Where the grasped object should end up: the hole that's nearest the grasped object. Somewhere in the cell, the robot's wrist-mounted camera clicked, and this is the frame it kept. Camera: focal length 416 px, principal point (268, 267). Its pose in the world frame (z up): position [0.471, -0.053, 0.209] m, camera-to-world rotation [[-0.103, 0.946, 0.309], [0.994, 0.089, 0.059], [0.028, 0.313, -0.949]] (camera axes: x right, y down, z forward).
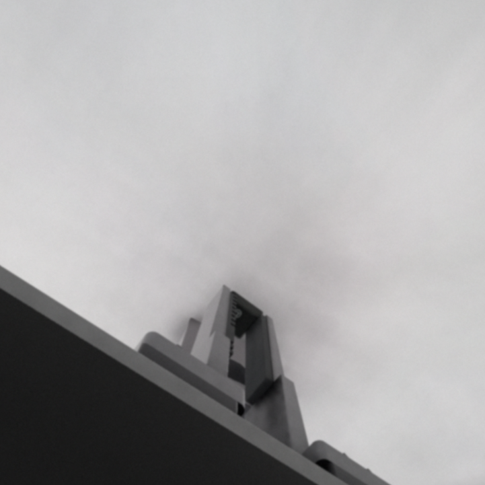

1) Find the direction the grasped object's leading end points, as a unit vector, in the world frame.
[0.84, -0.54, -0.06]
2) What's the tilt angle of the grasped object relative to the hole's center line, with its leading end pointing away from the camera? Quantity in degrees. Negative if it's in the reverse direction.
2
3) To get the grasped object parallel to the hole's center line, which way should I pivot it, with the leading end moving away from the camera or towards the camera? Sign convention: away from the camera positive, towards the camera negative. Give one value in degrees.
-2
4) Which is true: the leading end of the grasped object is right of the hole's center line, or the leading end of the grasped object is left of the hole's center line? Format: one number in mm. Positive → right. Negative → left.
-14
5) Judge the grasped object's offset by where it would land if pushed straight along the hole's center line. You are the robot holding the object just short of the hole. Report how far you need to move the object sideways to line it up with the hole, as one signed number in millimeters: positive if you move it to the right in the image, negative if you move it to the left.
+14 mm
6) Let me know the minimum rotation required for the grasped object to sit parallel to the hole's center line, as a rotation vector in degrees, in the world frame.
[-1, -3, 9]
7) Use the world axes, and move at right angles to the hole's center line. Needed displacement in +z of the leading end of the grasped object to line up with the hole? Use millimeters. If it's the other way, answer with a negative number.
-4
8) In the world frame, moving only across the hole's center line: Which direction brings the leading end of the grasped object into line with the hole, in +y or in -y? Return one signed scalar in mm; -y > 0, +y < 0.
-14
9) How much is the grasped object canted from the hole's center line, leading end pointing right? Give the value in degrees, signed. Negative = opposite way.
-10
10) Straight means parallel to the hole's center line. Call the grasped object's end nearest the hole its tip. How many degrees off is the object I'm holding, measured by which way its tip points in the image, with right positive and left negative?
-10°
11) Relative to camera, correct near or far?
Far
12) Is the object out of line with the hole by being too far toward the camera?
Yes
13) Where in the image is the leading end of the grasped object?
(223, 330)
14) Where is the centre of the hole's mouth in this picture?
(233, 369)
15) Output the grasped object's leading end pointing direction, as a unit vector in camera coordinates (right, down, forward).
[-0.63, 0.73, 0.28]
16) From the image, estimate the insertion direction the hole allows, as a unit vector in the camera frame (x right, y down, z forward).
[-0.50, 0.83, 0.26]
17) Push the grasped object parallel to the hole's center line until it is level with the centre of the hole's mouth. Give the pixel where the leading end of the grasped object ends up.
(205, 361)
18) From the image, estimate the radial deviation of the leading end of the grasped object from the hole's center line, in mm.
16
